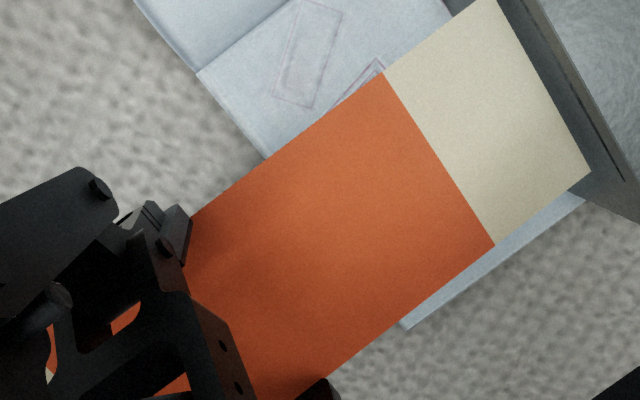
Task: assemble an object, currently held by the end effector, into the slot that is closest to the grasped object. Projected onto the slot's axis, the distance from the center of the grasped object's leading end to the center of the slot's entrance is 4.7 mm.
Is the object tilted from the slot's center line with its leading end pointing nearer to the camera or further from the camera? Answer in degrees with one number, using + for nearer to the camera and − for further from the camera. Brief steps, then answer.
If it were straight, the object would be seen about 70° from end-on
It's seen about 66° from end-on
Its rear end leans 70 - 66 = 4° nearer to the camera, so its leading end points further from the camera
Answer: -4

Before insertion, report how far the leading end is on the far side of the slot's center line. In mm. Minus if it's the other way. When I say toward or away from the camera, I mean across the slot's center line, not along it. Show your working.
Leading end at [543, 85], slot at [575, 94]
Gap along the axis ≈ 4.7 mm
Pushed straight in, it lands at [556, 76]
Its miss has a component of 3.7 px further from the camera
Scale that way ≈ 1.32 px/mm
Offset = 3.7 / 1.32 = 2.8 mm
Answer: 2.8
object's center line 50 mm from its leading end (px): [415, 184]
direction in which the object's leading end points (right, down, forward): [0.79, -0.61, 0.02]
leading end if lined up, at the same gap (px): [563, 104]
